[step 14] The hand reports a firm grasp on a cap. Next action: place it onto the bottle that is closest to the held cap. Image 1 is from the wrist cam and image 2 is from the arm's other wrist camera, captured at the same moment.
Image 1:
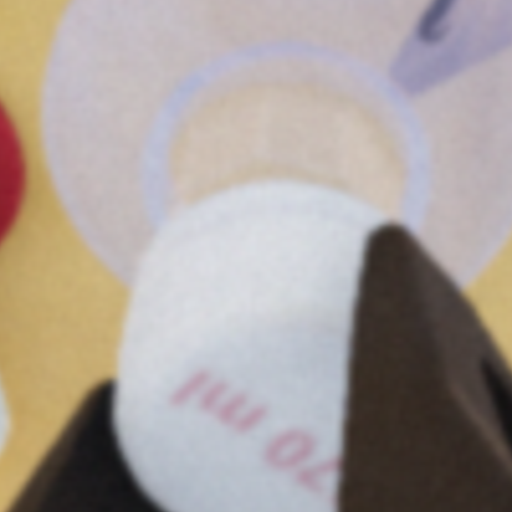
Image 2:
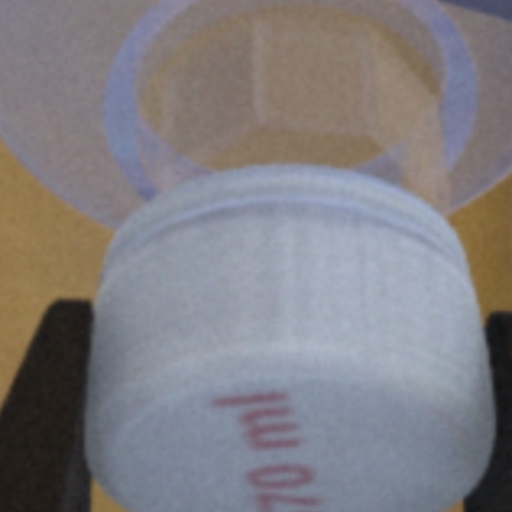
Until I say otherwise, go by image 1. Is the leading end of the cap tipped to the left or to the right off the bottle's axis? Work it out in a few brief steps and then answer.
Leading end at (280, 297)
10 mm back along its center line: (283, 369)
If it were straight, that would be at (274, 360)
The difference has a component of 9.9 px to the right
At about 9.9 px/mm, that's 9.9 / 9.9 = 1.0 mm
Its back end leans asin(1.0 / 10) = 6° that way, so its leading end points to the left
Final answer: Left

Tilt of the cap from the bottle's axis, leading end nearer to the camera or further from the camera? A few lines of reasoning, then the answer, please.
If it were straight, the cap would be seen about 37° from end-on
It's seen about 43° from end-on
Its back end leans 43 - 37 = 6° further from the camera, so its leading end points nearer to the camera
Final answer: Nearer

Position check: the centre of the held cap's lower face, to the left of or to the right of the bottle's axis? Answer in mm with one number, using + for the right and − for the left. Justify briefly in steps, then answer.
Leading end at (280, 297), bottle at (277, 258)
Gap along the axis ≈ 3.6 mm
Pushed straight on, it lands at (282, 277)
Its miss has a component of 6.4 px to the right
Scale that way ≈ 8.97 px/mm
Offset = 6.4 / 8.97 = 0.7 mm
Final answer: 0.7

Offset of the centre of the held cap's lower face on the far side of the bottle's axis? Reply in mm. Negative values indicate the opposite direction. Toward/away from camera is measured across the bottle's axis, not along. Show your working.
Image 1: leading end at (280, 297), bottle at (277, 258)
Image 2: leading end at (284, 278), bottle at (296, 232)
Let g be the gap along the axis, d the offset away from image 1's camera, and s the offset to the right in image 1
s ≈ 0.7 mm
In image 1 it looks 4.0 mm out along the axis: 0.57 g + 0.82 d = 4.0
In image 2 it looks -1.2 mm across the axis (right is positive): -0.72 d + 0.69 s = -1.2
Solving: g = 3.7 mm, d = 2.3 mm
Final answer: 2.3

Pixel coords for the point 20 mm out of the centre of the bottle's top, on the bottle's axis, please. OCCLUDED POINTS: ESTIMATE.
(264, 383)

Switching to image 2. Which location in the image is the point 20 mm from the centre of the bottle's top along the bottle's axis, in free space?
(302, 410)

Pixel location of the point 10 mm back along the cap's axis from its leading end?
(286, 376)

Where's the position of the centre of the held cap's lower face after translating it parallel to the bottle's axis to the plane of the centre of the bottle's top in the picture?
(283, 249)
